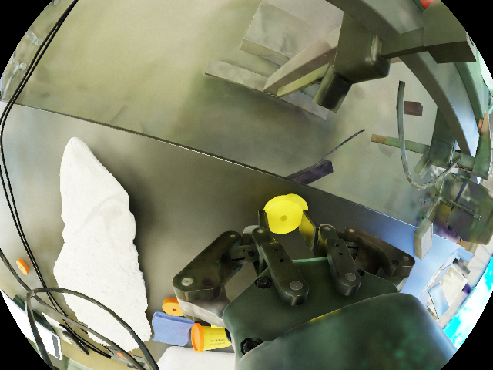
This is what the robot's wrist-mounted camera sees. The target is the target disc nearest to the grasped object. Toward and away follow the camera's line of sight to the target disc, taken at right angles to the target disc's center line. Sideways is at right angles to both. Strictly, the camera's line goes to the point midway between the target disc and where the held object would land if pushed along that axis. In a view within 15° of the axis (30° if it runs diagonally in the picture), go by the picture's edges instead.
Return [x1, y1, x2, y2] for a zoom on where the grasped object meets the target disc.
[220, 150, 330, 260]
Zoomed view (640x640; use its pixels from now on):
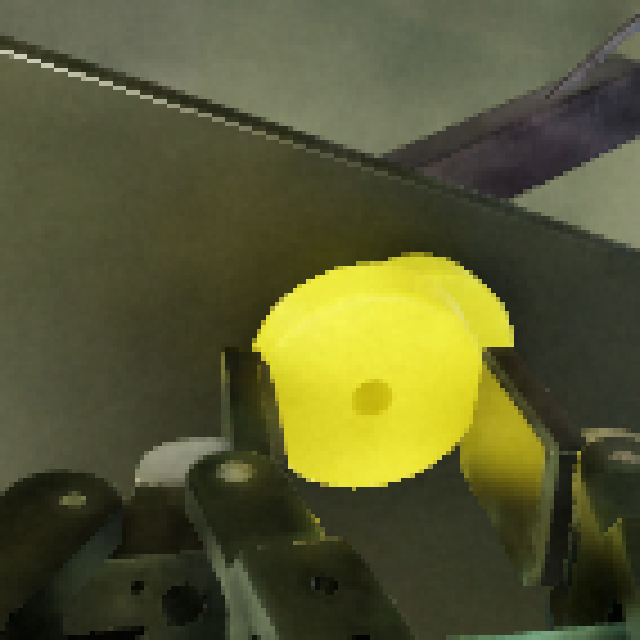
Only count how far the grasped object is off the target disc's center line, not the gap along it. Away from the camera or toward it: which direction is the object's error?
Toward the camera.
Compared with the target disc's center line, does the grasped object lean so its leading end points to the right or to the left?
right
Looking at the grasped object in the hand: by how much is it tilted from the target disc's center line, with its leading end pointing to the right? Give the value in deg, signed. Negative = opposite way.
11
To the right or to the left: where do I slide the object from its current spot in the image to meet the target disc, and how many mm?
To the right, 7.0 mm
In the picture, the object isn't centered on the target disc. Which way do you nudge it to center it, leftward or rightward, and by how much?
Rightward, 7.0 mm
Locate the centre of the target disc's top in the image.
[424, 372]
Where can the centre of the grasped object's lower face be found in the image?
[360, 361]
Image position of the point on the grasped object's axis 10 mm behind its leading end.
[371, 395]
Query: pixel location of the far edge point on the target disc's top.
[472, 433]
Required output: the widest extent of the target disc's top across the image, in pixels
207 px
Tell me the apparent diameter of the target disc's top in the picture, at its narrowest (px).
165 px
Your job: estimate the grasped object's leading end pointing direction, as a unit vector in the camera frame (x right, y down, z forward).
[-0.01, -0.41, 0.91]
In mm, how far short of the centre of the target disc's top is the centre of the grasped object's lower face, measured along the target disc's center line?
6.9 mm
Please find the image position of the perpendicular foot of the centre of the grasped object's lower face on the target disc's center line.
[439, 390]
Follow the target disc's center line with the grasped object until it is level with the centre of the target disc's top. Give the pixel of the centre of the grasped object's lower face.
[346, 342]
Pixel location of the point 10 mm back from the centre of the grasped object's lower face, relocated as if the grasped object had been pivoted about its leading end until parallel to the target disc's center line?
[382, 389]
